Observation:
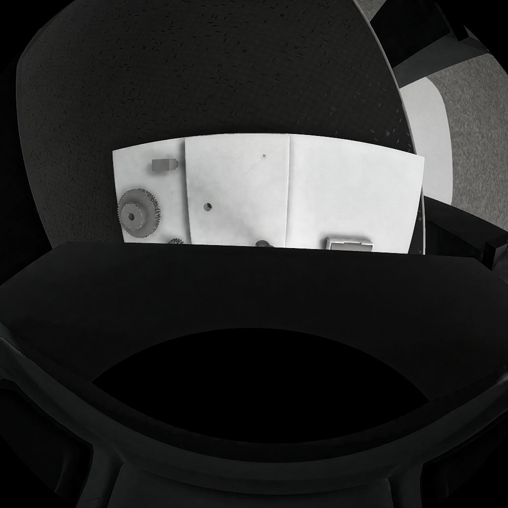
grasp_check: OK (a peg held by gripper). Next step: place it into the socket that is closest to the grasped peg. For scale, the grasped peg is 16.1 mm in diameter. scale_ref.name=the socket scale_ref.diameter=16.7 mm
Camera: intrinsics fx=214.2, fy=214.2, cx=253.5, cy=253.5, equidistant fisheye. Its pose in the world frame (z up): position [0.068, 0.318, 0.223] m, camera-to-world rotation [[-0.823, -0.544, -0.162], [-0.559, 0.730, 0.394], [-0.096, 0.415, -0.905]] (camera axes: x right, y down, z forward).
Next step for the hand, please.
Swing the peg's tail end 8 degrees away from the viewer, pivoting on its leading end. Move the peg 8 mm to the left and 2 mm toward the viewer. Then slide it straight in.
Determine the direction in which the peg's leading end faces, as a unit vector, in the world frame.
[-0.06, 0.13, -0.99]
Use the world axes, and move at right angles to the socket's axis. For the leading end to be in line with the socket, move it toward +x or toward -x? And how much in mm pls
+x, 8 mm
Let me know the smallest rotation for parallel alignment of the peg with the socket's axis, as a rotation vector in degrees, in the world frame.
[-7, -4, 0]
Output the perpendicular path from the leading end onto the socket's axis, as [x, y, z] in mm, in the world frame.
[8.1, 1.9, 0.0]
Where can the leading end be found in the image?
x=269, y=252
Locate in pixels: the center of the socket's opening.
x=262, y=247
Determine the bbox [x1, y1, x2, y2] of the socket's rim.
[254, 240, 270, 254]
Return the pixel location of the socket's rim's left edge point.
x=254, y=246
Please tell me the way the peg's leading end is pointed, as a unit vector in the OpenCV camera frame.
[0.08, -0.28, 0.96]
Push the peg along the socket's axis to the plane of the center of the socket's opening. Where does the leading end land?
x=269, y=250
